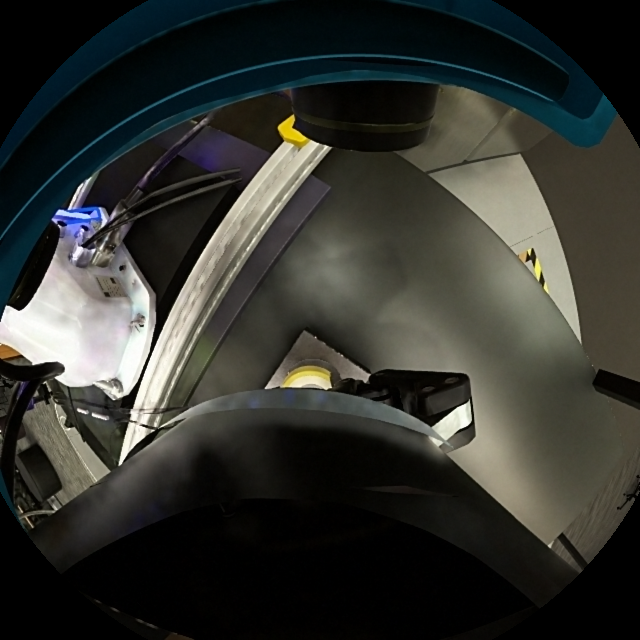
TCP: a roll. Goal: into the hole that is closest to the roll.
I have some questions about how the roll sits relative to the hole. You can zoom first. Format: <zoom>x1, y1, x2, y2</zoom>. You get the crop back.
<zoom>270, 320, 380, 430</zoom>
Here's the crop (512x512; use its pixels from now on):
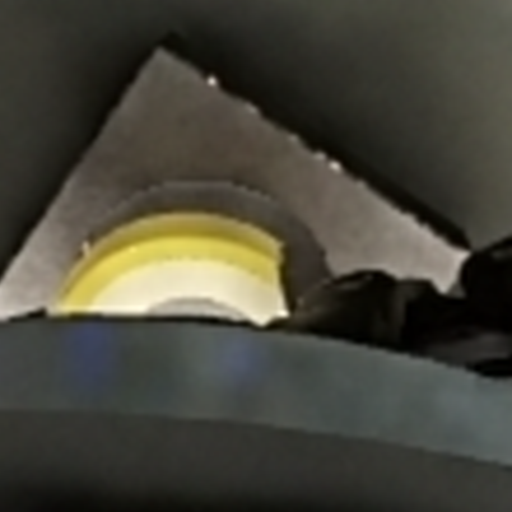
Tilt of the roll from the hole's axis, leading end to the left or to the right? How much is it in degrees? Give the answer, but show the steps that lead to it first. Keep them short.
Leading end at (193, 330)
10 mm back along its center line: (191, 353)
If it were straight, that would be at (186, 354)
The difference has a component of 5.0 px to the right
At about 6.65 px/mm, that's 5.0 / 6.65 = 0.8 mm
Its rear end leans asin(0.8 / 10) = 5° that way, so its leading end points to the left
So: 5° left
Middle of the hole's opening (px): (204, 298)
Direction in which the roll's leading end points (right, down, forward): [-0.01, -0.07, 1.00]
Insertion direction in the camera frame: [0.07, -0.08, 0.99]
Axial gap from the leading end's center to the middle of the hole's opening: 14.9 mm
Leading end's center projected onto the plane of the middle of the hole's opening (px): (202, 299)
